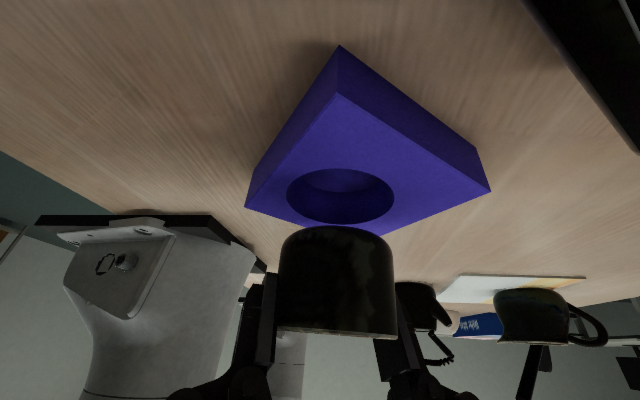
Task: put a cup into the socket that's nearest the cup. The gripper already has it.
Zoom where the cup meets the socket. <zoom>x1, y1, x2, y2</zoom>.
<zoom>110, 90, 420, 400</zoom>
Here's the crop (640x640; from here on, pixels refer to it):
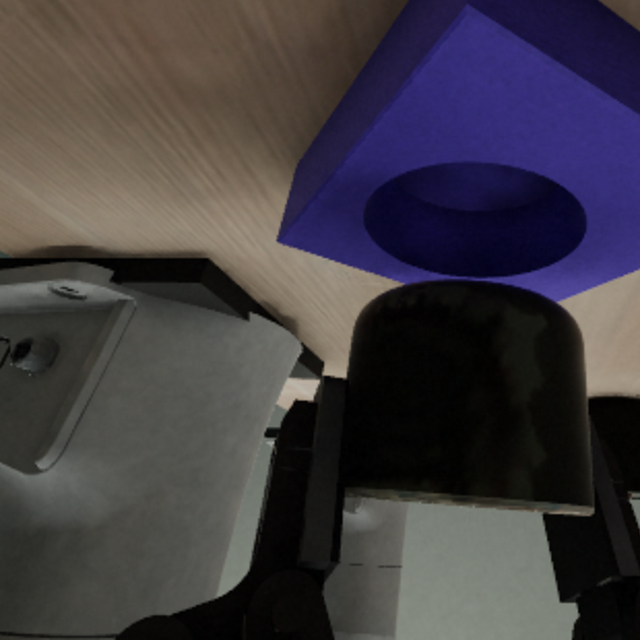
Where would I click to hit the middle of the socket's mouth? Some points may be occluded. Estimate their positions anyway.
[473, 230]
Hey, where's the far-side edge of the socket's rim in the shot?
[471, 278]
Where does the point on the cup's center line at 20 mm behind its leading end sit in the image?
[464, 393]
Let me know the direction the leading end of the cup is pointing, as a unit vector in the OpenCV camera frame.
[0.07, -0.87, 0.48]
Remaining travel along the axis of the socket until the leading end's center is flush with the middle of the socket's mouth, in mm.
23.2 mm
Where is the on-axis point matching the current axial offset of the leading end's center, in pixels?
[470, 308]
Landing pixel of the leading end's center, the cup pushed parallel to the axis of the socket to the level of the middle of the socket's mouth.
[470, 238]
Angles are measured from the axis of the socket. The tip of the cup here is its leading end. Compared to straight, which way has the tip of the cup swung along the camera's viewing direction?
Toward the camera
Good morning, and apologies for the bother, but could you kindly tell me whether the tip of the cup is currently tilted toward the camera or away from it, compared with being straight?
Toward
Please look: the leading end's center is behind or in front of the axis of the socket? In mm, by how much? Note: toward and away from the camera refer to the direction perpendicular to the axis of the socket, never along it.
4.3 mm behind
